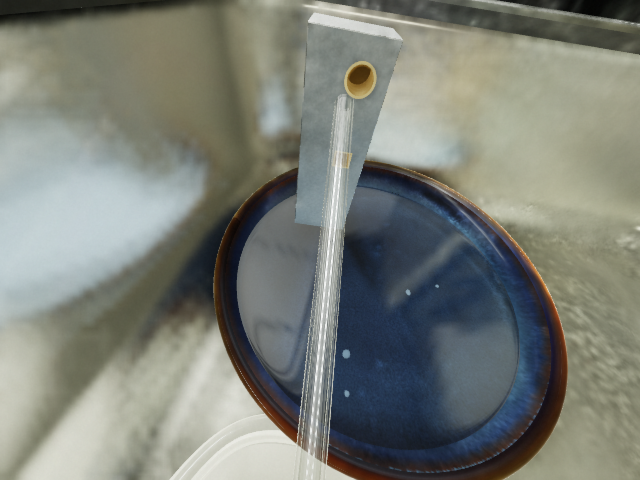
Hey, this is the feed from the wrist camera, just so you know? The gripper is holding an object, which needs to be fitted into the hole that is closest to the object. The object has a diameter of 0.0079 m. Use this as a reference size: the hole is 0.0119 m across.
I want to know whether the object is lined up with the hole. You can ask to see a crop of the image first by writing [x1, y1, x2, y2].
[280, 40, 400, 160]
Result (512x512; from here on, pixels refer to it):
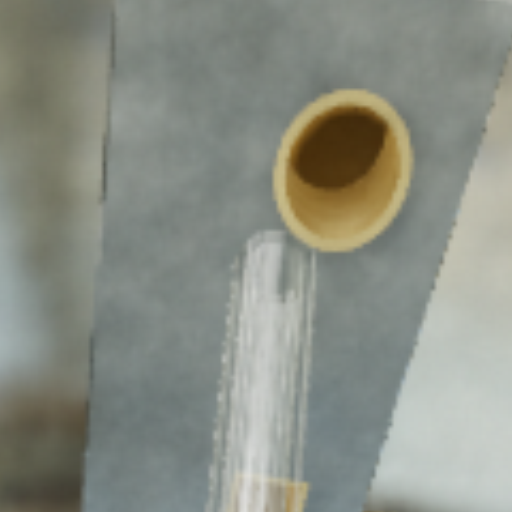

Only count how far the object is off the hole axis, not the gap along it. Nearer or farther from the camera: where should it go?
nearer

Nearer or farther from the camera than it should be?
farther

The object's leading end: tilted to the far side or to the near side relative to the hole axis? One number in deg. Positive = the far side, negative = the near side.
-21

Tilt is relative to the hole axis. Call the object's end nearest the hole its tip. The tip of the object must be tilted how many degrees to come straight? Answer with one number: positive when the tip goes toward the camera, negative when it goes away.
-21°

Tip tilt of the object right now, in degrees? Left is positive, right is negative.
-7°

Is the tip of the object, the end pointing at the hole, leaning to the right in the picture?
Yes
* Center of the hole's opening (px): [342, 174]
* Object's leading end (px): [275, 267]
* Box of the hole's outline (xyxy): [285, 104, 400, 239]
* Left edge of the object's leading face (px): [234, 271]
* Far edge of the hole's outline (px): [345, 238]
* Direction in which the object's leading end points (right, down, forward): [0.11, -0.95, 0.31]
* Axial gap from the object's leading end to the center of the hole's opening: 18.0 mm
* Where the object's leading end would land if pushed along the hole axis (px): [274, 204]
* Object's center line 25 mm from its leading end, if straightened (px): [276, 386]
